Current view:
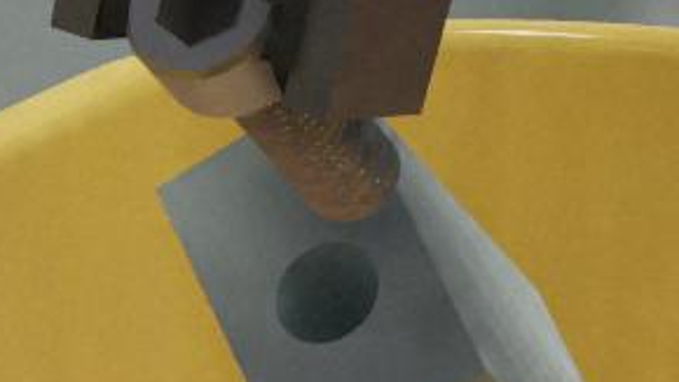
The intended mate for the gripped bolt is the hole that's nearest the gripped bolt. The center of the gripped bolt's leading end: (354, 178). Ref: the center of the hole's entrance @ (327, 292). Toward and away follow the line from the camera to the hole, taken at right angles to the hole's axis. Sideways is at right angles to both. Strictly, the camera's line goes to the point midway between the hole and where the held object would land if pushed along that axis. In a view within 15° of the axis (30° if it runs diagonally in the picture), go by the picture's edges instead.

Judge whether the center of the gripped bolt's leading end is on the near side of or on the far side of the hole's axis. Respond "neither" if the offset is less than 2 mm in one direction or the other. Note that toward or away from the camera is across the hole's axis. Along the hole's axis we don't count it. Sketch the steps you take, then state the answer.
Leading end at (354, 178), hole at (327, 292)
Gap along the axis ≈ 17.0 mm
Pushed straight in, it lands at (444, 276)
Its miss has a component of 67.1 px to the near side
Scale that way ≈ 11.42 px/mm
Offset = 67.1 / 11.42 = 5.9 mm
Answer: Near side
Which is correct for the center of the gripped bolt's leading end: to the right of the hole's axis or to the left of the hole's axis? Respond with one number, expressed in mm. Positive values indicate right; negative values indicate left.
+7.0
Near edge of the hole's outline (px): (358, 327)
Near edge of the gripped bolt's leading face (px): (384, 209)
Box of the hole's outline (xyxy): [275, 241, 379, 343]
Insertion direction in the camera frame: [0.45, 0.38, 0.81]
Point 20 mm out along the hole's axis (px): (219, 177)
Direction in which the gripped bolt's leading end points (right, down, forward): [0.44, 0.38, 0.81]
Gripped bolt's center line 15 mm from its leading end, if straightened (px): (272, 87)
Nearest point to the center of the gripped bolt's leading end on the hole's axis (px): (235, 195)
